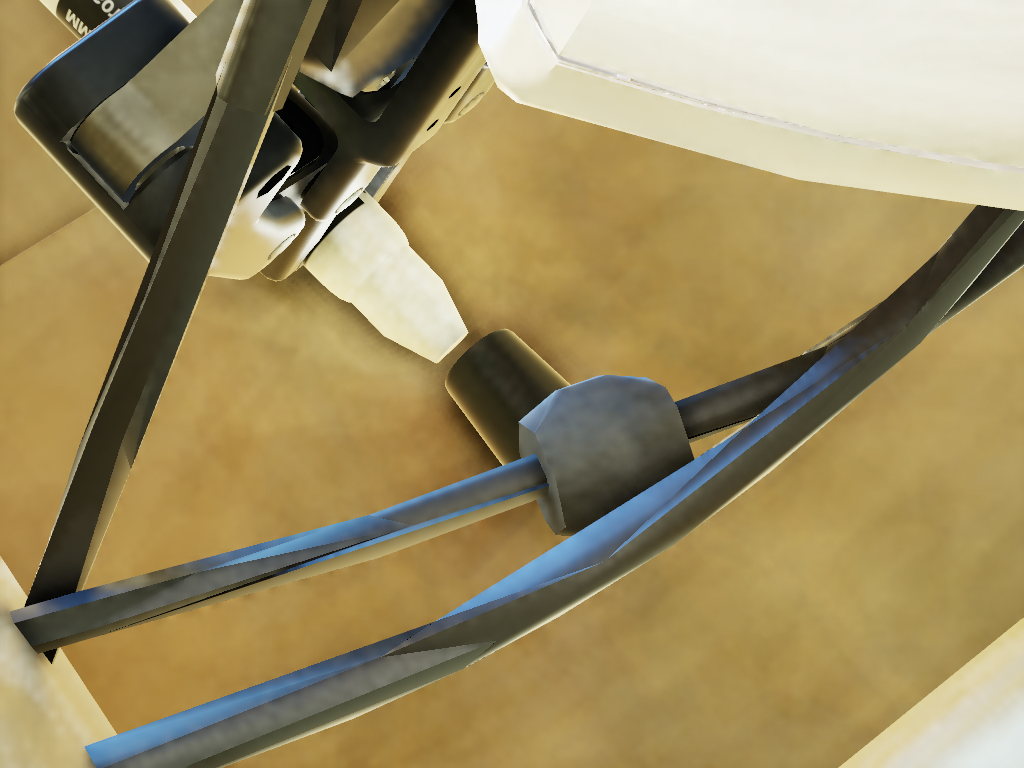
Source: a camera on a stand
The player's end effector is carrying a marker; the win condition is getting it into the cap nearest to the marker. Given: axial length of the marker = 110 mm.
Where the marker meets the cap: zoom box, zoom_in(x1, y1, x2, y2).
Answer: zoom_in(250, 170, 550, 470)
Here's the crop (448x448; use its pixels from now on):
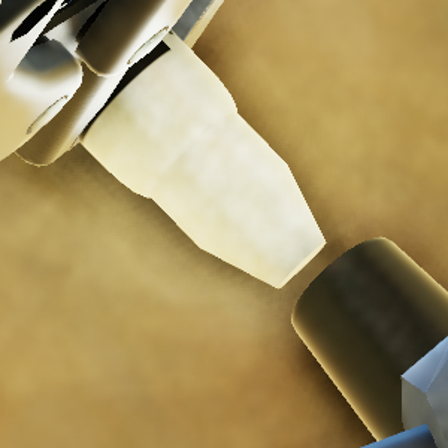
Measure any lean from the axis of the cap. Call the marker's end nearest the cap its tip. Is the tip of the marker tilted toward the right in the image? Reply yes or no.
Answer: yes
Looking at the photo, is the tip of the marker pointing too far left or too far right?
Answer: It's pointing too far right.
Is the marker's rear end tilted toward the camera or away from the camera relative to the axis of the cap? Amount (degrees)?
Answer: 15° toward
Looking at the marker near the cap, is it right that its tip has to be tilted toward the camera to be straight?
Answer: Yes
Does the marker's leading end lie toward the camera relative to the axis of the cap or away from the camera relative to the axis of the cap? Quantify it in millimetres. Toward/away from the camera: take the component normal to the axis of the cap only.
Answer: 4.1 mm away
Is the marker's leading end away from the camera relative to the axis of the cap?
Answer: Yes
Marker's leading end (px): [302, 265]
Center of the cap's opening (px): [342, 284]
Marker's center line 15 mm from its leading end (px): [214, 176]
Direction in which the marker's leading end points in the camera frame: [0.70, 0.71, -0.04]
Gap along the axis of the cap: 6.5 mm
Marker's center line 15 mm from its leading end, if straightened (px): [223, 178]
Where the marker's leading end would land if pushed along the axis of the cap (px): [336, 303]
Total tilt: 15°
